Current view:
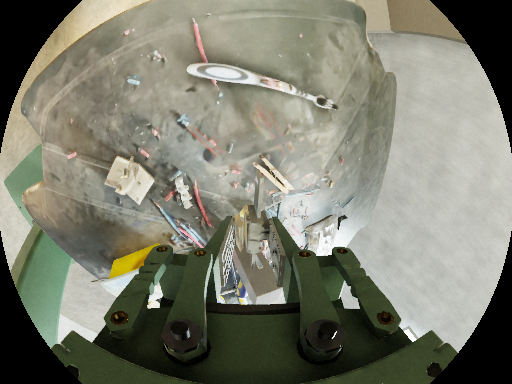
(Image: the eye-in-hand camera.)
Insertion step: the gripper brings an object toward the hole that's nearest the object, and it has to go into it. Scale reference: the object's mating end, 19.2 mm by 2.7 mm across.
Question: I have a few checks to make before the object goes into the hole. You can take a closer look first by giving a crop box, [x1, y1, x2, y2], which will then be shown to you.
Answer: [150, 180, 290, 320]
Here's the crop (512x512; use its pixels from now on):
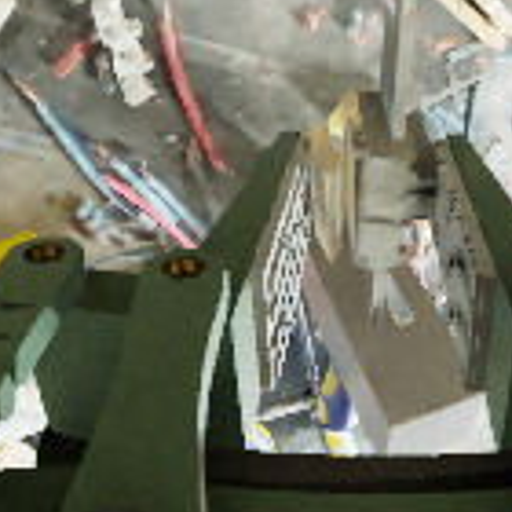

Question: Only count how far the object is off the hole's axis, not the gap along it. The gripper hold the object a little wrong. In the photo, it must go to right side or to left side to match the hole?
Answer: Right side

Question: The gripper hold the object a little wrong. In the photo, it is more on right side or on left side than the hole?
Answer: Left side

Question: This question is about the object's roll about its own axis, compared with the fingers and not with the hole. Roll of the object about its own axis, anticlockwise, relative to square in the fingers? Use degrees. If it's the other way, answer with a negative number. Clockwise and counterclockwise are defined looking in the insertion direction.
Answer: 8.8

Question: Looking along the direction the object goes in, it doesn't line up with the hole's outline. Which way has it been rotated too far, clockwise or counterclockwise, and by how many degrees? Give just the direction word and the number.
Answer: clockwise 13.9

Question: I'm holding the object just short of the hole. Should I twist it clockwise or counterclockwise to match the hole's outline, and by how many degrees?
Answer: Counterclockwise, 13.9 degrees.

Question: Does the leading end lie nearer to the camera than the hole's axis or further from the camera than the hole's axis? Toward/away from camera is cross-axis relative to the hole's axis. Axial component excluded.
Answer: nearer

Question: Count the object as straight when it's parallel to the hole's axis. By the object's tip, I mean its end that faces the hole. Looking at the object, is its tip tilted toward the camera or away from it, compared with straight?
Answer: toward

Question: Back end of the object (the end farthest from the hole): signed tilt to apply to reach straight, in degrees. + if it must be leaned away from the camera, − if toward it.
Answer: -5.7°

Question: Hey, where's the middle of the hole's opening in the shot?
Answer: (391, 294)

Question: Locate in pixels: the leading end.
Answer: (371, 299)

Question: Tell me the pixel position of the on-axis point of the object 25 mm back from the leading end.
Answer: (375, 238)

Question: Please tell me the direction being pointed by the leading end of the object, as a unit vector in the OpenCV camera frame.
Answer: [-0.06, 0.89, 0.45]

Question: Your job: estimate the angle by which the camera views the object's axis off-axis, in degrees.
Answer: 40.6

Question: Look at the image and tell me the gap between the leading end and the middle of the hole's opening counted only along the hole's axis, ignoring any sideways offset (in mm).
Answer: 23.0

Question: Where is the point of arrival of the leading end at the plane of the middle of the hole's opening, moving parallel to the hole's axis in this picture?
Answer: (368, 339)
